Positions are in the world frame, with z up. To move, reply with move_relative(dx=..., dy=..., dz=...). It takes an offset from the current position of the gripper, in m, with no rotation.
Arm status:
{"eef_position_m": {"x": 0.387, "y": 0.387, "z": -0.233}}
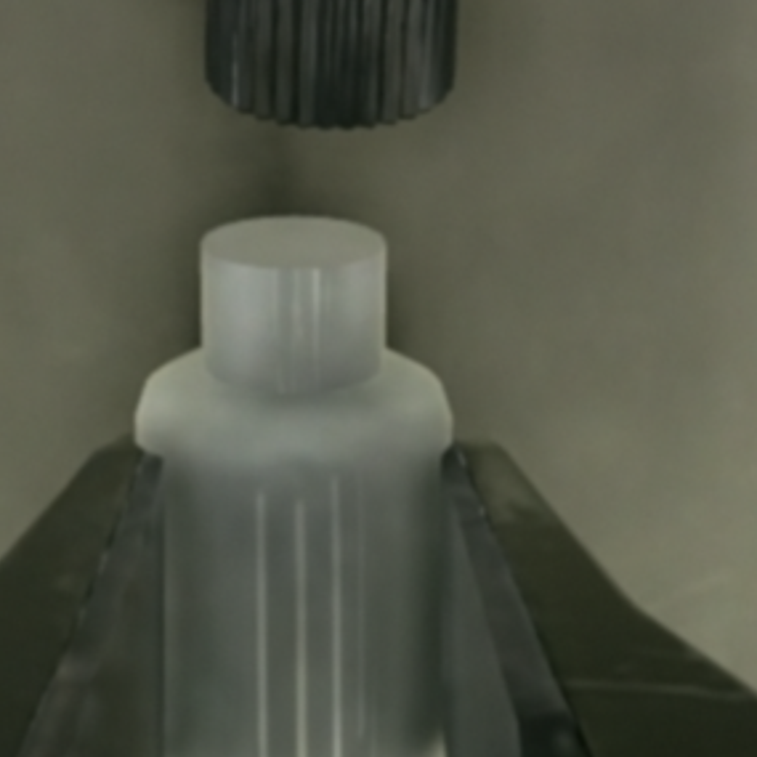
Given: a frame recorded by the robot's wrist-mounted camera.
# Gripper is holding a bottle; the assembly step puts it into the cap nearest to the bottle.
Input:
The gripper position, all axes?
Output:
{"x": 0.387, "y": 0.387, "z": -0.233}
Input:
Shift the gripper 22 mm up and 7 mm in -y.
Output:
move_relative(dx=0.000, dy=-0.007, dz=0.022)
